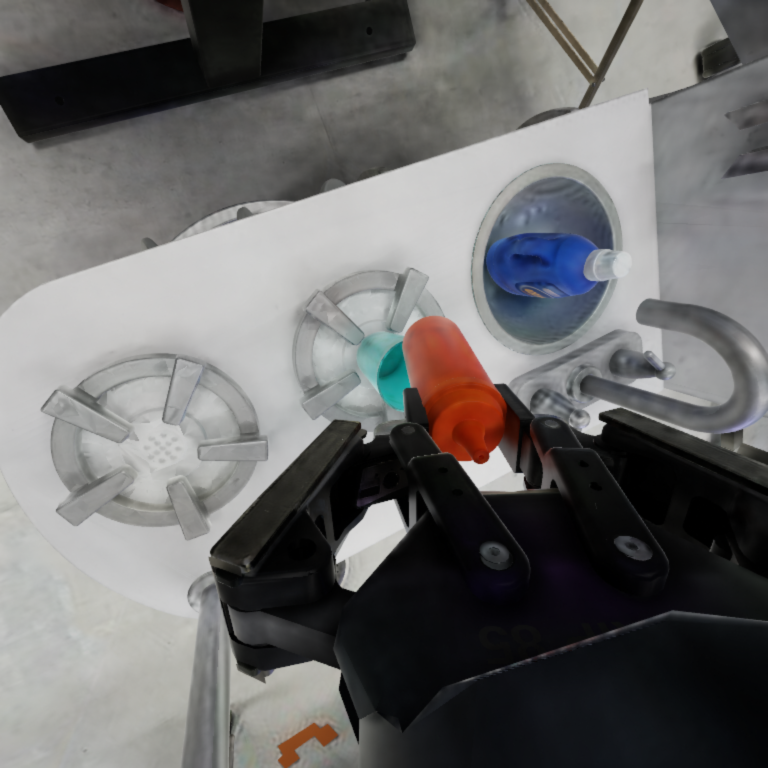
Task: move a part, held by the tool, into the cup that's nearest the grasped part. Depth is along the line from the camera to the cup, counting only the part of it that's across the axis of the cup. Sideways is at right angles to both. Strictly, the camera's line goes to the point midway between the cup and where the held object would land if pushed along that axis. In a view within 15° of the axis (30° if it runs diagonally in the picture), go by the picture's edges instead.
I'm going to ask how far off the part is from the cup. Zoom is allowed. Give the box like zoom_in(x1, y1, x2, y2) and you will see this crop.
zoom_in(320, 120, 690, 490)
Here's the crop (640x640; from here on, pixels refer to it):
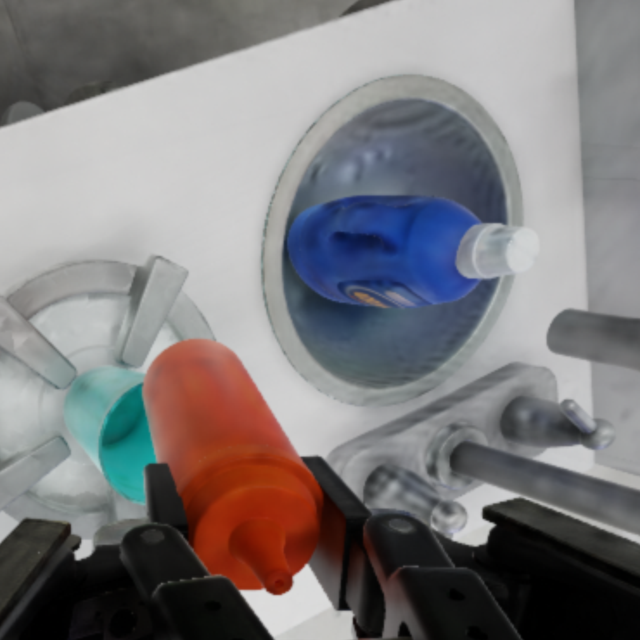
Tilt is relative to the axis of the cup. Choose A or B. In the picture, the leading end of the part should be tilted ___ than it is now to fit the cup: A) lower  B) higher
A
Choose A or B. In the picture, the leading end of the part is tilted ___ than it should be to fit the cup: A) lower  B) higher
B
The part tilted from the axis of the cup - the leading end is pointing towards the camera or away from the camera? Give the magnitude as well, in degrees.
11° away
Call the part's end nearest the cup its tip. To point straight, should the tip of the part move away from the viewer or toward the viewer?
toward
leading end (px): x=194, y=388
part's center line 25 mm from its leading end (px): x=205, y=415
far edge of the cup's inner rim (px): x=209, y=467
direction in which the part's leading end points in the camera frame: [-0.03, -0.42, 0.91]
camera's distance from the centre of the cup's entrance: 24.8 cm
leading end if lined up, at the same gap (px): x=178, y=454
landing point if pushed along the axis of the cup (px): x=175, y=381
